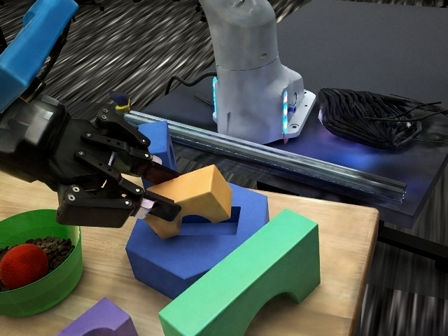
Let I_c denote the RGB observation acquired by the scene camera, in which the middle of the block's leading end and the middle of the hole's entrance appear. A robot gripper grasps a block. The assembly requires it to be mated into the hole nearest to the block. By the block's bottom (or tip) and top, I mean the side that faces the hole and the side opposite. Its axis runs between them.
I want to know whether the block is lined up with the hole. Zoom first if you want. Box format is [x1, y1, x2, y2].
[120, 120, 280, 280]
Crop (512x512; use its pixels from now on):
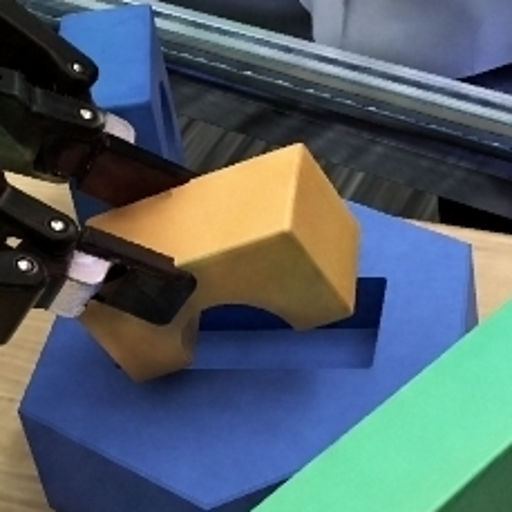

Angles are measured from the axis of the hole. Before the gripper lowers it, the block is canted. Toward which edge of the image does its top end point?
Left

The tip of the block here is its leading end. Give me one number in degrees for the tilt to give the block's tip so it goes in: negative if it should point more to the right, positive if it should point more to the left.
+21°

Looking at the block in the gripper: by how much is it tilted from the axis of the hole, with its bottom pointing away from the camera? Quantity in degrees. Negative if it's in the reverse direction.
1

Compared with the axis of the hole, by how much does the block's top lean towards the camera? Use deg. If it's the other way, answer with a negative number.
1

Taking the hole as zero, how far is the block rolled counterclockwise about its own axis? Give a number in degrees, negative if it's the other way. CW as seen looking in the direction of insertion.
2

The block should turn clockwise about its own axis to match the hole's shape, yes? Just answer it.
Yes

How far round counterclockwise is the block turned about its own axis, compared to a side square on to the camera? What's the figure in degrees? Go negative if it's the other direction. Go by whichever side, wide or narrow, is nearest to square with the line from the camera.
-32

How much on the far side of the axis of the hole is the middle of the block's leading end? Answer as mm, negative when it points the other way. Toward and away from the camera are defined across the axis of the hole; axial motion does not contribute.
-9.3

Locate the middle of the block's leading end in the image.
[249, 306]

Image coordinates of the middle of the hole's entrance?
[253, 322]

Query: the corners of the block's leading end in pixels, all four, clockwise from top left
[153, 297], [362, 226], [357, 316], [135, 386]

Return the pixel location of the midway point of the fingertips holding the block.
[194, 254]

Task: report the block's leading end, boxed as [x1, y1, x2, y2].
[135, 226, 362, 386]

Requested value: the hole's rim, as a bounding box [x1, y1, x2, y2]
[113, 277, 387, 369]

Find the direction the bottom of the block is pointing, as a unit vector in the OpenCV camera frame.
[0.46, 0.69, 0.56]

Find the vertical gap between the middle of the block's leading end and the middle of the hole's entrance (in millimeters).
14.5

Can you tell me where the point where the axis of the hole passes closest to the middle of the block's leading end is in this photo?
[246, 287]

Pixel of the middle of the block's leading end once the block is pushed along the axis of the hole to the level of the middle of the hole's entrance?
[256, 341]
